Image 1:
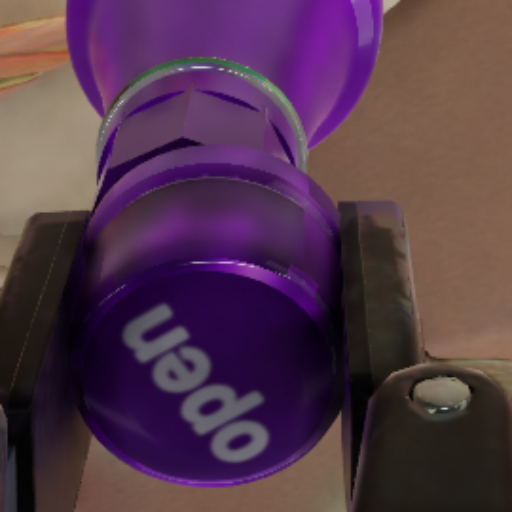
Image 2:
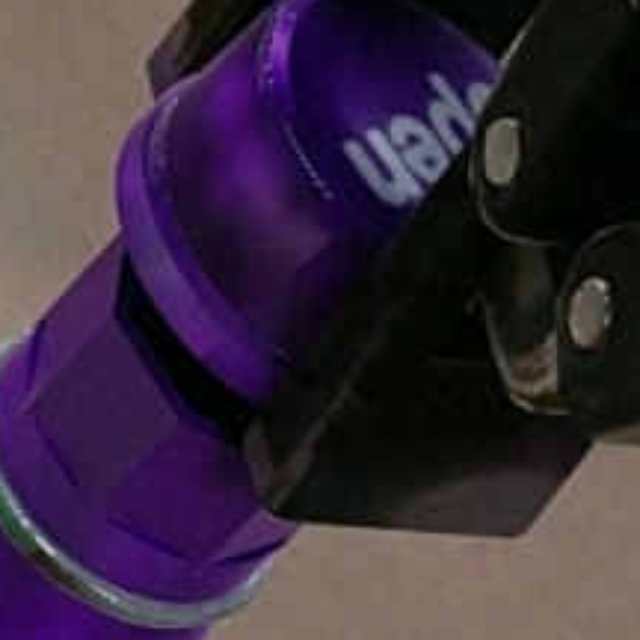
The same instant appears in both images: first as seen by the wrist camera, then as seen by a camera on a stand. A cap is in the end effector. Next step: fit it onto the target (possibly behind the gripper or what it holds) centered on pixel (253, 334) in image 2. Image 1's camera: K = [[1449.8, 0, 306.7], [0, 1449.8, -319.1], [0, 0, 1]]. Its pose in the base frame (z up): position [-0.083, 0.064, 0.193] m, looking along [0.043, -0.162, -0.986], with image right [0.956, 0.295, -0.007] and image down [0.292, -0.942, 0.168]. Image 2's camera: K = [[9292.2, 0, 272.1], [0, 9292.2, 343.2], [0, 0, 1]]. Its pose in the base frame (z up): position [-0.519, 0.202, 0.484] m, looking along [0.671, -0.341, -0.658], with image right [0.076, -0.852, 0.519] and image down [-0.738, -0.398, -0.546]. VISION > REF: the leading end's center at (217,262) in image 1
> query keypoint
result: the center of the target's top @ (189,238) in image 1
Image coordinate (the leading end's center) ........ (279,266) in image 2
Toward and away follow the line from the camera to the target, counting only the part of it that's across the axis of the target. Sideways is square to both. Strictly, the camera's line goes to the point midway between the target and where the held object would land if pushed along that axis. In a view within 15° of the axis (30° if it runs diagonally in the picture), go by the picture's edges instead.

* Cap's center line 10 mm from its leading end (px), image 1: (212,326)
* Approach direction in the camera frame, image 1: [0.01, -0.17, 0.99]
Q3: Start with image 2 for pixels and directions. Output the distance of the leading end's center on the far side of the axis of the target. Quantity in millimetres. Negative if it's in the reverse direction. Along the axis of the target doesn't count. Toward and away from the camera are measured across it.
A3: 2.8
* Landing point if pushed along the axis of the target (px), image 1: (220,242)
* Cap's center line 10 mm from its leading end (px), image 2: (363,190)
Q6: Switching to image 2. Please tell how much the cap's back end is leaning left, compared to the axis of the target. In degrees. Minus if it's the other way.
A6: -4
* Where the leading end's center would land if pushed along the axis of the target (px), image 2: (250,297)
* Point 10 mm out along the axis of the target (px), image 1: (181,290)
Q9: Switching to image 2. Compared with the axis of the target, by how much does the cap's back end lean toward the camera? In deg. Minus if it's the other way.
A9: -4
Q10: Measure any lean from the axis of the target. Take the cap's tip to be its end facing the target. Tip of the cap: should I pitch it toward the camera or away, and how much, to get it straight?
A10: Away, 4°
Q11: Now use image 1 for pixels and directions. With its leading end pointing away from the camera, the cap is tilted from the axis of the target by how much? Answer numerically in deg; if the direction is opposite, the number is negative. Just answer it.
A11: -6
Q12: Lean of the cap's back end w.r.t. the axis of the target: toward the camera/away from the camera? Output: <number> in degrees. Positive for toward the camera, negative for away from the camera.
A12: -6
